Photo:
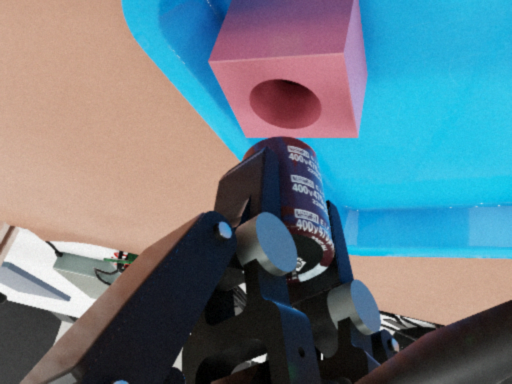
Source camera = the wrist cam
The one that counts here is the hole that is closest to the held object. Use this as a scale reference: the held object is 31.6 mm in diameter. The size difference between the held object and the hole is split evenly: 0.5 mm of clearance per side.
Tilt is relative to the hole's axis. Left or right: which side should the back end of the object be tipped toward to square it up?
Left
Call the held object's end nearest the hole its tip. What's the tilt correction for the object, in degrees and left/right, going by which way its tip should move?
12° right
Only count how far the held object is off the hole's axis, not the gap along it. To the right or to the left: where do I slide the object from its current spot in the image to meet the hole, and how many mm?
To the left, 4 mm
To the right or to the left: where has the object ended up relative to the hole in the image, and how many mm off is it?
To the right, 4 mm
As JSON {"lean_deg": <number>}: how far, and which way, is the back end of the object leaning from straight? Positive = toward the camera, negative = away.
{"lean_deg": 18}
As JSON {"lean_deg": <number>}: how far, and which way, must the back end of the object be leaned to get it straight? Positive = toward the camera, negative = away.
{"lean_deg": -18}
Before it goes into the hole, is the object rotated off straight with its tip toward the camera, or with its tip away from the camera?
It's rotated with its tip away from the camera.
